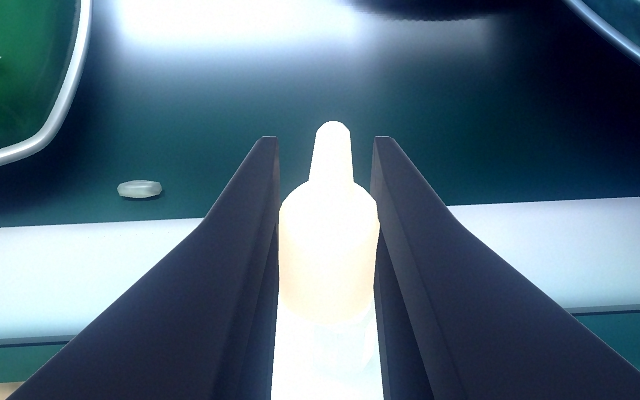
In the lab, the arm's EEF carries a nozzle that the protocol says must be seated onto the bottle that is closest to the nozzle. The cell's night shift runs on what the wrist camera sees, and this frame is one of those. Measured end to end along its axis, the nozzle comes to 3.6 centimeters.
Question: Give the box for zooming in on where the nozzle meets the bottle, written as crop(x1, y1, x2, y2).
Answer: crop(190, 70, 510, 390)
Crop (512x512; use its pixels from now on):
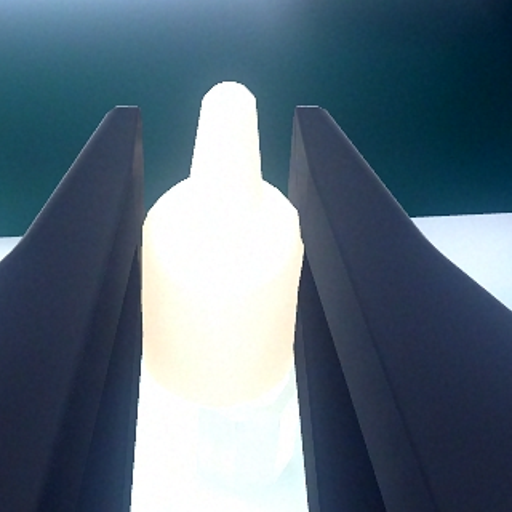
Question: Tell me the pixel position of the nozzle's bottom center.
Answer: [218, 345]
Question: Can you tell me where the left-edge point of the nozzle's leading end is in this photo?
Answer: [141, 342]
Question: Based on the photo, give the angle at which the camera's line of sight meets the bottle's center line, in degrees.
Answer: 32
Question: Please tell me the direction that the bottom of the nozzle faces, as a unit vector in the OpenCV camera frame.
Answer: [0.00, 0.71, 0.70]
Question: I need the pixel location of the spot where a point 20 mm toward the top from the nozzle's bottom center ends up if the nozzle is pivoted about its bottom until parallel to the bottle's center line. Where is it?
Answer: [221, 231]
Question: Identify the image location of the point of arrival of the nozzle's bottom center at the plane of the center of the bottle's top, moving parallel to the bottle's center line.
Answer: [217, 372]
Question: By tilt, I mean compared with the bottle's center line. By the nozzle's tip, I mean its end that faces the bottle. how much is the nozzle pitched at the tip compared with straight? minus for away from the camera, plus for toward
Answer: +5°
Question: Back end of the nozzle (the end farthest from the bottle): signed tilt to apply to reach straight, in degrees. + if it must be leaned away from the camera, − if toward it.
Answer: -5°
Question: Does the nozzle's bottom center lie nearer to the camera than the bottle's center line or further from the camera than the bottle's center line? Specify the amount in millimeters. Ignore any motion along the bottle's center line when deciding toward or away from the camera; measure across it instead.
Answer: 0 mm
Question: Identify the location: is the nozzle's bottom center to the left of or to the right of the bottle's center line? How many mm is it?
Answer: 3 mm left
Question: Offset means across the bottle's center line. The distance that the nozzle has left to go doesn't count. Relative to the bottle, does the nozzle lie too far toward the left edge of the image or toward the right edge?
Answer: It lies too far toward the left edge.
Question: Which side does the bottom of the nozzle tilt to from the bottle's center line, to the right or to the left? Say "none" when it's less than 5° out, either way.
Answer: none
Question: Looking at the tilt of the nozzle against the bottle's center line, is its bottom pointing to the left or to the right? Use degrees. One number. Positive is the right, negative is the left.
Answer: 1
